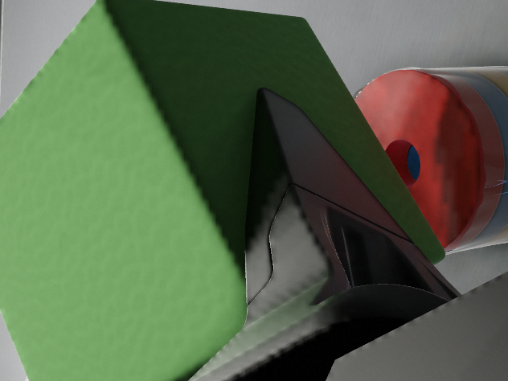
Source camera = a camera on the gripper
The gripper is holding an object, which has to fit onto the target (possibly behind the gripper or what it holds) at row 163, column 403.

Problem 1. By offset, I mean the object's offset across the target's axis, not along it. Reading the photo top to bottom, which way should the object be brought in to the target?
Toward the top
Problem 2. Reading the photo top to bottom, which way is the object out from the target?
Toward the bottom
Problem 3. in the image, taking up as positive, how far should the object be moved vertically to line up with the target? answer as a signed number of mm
+5 mm
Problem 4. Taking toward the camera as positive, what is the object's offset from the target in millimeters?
-21 mm
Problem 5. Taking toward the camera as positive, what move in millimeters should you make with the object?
21 mm
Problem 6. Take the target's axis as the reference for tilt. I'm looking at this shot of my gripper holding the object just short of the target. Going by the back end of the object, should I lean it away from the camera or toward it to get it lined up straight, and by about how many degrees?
Away from the camera, 17°
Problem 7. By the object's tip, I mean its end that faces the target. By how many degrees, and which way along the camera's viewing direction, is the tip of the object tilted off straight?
17° away from the camera
